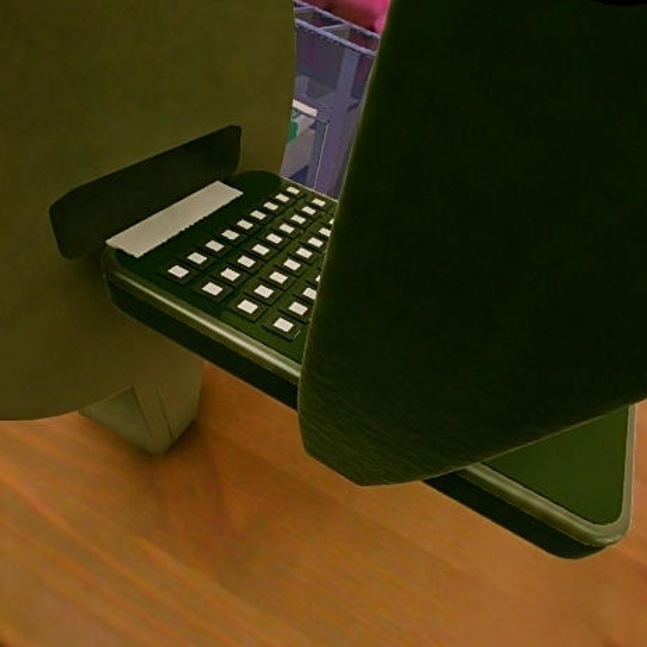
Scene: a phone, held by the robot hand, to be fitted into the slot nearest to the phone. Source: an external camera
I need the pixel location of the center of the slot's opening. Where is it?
[167, 181]

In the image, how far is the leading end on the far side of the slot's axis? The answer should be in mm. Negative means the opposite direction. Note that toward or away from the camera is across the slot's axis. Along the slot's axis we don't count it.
2.0

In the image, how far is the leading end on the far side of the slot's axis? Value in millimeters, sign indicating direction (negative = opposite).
2.0

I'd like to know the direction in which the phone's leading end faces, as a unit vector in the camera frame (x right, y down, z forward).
[-0.89, -0.44, 0.09]

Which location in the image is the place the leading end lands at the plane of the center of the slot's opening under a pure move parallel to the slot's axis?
[162, 209]

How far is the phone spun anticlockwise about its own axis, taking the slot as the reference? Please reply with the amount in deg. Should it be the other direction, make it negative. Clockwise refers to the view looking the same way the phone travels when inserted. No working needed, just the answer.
1.1

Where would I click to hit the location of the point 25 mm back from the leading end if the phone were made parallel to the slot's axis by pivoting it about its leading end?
[279, 266]

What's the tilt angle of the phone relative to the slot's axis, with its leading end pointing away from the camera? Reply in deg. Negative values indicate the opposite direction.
1.3

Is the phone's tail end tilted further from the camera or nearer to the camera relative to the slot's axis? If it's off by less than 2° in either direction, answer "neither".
neither

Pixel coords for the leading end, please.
[182, 219]

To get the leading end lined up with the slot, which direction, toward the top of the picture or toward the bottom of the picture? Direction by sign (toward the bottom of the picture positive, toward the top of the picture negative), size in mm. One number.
-6.2

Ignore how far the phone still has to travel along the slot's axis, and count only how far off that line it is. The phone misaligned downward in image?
Yes

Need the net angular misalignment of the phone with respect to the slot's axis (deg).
1.4
